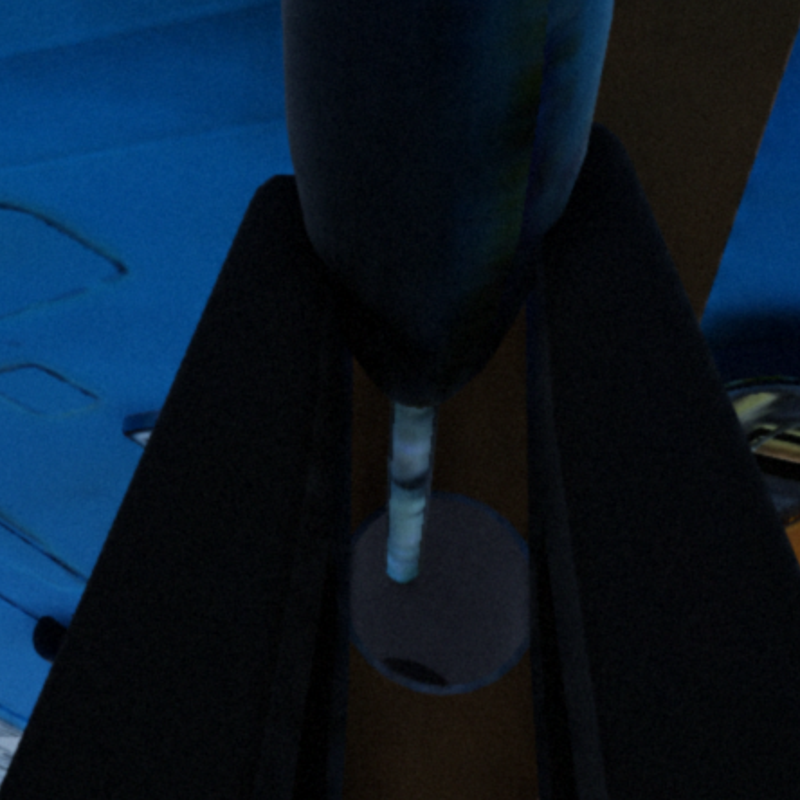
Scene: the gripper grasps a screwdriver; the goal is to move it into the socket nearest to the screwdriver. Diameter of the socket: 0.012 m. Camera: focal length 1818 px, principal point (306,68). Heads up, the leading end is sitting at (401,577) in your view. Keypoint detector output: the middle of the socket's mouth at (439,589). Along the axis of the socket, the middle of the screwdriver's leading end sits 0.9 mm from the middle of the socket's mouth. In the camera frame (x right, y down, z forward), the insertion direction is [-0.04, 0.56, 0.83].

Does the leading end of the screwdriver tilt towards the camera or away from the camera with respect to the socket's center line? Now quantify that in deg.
2° away
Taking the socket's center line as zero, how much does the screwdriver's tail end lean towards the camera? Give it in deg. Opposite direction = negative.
2
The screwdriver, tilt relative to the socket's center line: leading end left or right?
Right
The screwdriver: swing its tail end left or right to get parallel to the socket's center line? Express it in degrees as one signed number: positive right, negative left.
3
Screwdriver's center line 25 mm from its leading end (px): (413,430)
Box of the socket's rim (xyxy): [344, 498, 533, 686]
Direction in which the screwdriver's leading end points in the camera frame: [0.02, 0.54, 0.84]
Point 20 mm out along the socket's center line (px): (474,473)
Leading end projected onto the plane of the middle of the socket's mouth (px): (400,582)
